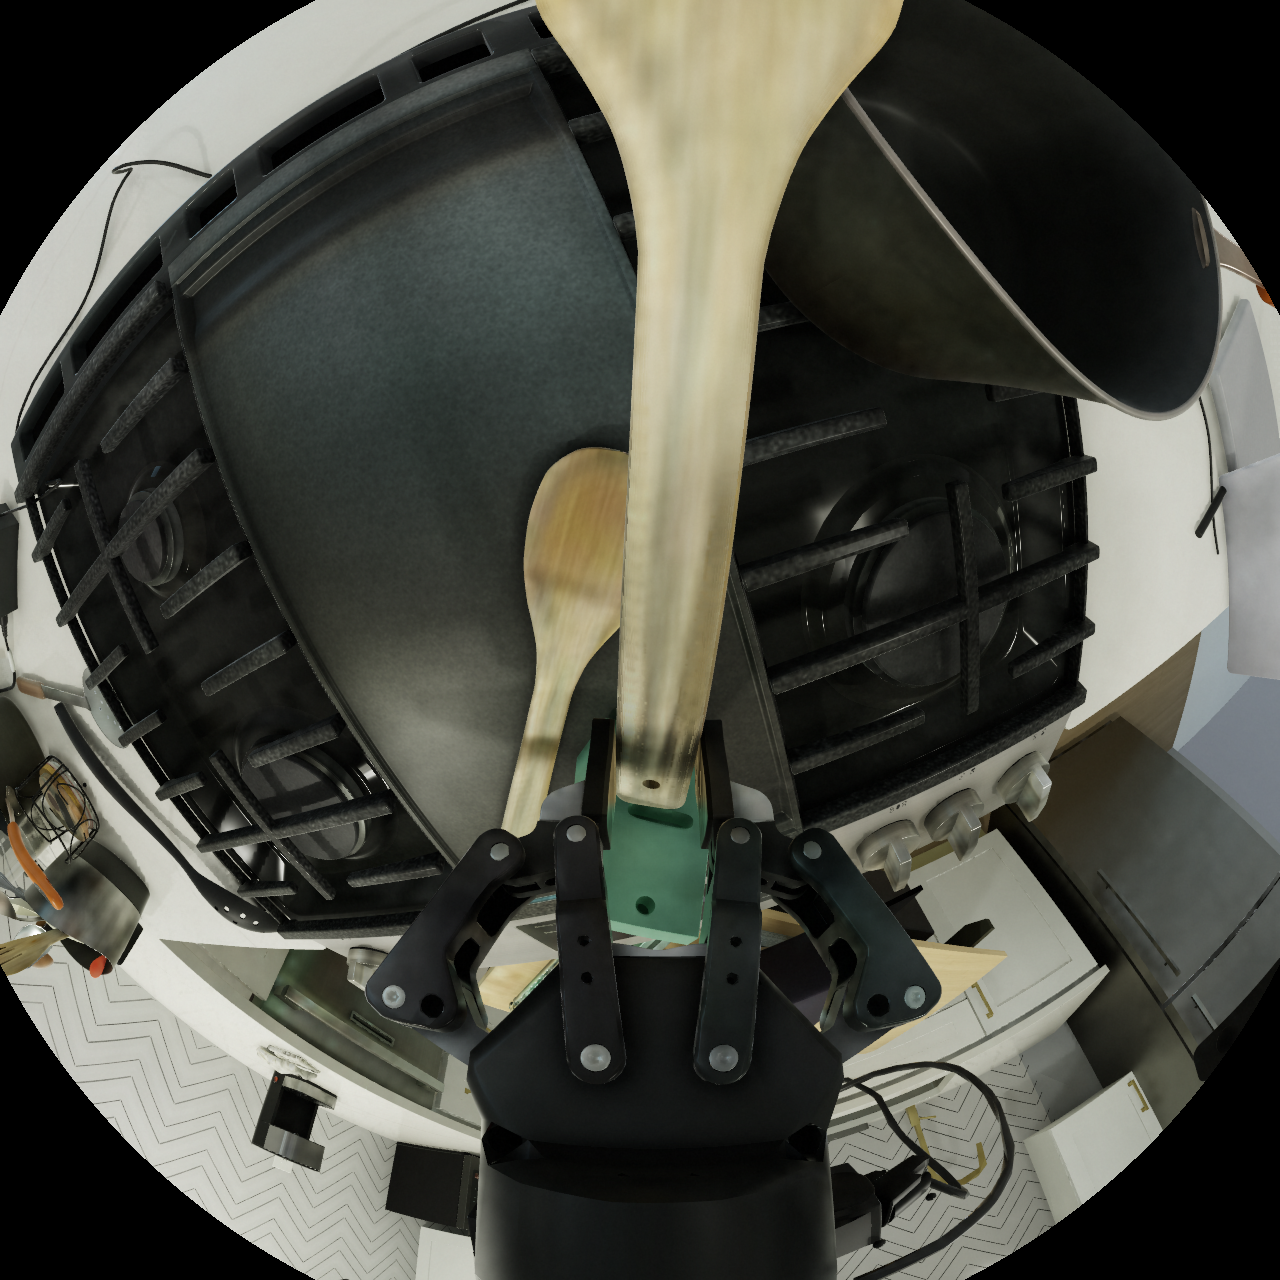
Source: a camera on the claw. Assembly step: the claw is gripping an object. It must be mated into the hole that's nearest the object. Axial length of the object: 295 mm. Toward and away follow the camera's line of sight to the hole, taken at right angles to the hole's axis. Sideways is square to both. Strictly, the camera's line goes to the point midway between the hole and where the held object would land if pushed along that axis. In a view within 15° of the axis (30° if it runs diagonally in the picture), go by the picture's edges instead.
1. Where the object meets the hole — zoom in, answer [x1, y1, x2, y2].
[550, 580, 820, 850]
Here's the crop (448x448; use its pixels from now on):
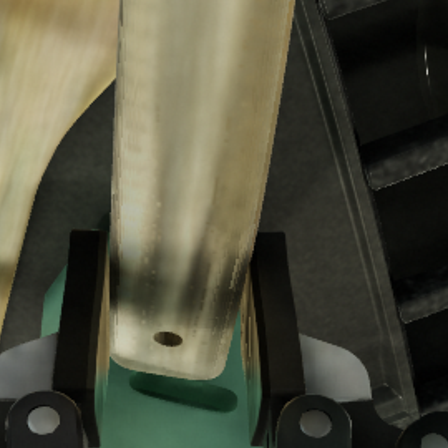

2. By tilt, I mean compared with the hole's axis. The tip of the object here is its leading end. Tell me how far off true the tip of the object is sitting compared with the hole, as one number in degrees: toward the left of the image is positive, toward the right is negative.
-8°

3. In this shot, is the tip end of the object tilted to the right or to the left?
It's tilted to the right.

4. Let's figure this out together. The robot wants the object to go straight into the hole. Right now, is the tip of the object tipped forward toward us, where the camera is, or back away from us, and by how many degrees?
Back away from us, 8 degrees.
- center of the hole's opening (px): (183, 391)
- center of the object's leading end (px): (165, 364)
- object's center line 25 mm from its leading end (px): (170, 315)
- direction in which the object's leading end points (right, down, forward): [-0.02, 0.68, 0.73]
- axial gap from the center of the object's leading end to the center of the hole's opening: 12 mm
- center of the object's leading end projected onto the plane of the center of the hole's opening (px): (154, 386)
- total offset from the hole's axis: 7 mm
